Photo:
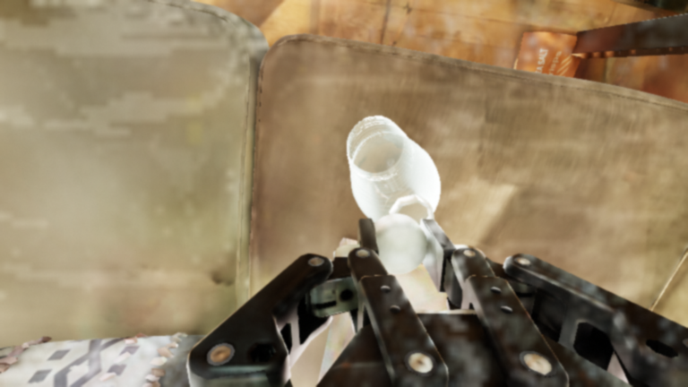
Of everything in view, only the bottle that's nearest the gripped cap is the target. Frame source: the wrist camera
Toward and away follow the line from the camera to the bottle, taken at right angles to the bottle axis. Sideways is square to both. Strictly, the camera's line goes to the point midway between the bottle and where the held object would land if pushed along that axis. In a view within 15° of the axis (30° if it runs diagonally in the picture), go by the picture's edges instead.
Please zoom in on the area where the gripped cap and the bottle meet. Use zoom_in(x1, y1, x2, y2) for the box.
zoom_in(330, 180, 460, 310)
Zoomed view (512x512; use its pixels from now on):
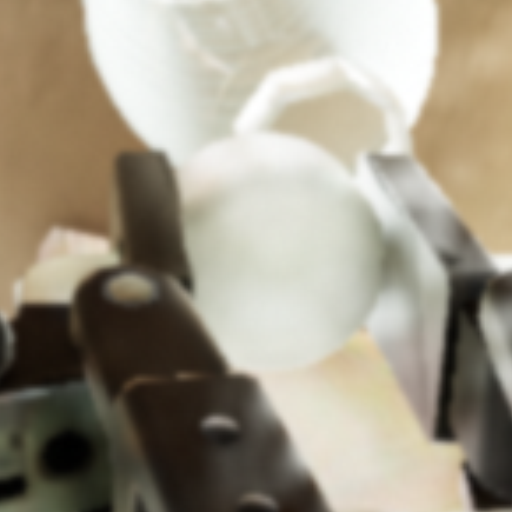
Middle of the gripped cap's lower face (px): [258, 234]
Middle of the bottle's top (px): [329, 159]
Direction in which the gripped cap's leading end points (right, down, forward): [-0.02, -0.26, 0.97]
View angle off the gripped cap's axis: 25 deg
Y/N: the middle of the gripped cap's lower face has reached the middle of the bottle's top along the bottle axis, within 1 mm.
No
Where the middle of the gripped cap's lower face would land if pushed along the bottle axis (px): [249, 206]
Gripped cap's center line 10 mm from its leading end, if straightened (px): [270, 273]
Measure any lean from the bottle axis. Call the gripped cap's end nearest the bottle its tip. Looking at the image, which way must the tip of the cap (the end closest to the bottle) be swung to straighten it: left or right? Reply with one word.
right
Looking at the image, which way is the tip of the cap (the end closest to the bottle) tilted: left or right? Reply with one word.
left
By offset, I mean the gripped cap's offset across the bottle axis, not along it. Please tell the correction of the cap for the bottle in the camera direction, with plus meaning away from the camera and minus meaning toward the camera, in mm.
-2.6 mm
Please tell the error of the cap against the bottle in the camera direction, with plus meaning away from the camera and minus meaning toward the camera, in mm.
+2.6 mm
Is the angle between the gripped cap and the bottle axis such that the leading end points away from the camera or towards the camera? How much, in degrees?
6 deg away
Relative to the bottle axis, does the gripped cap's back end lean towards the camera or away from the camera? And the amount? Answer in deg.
6 deg towards
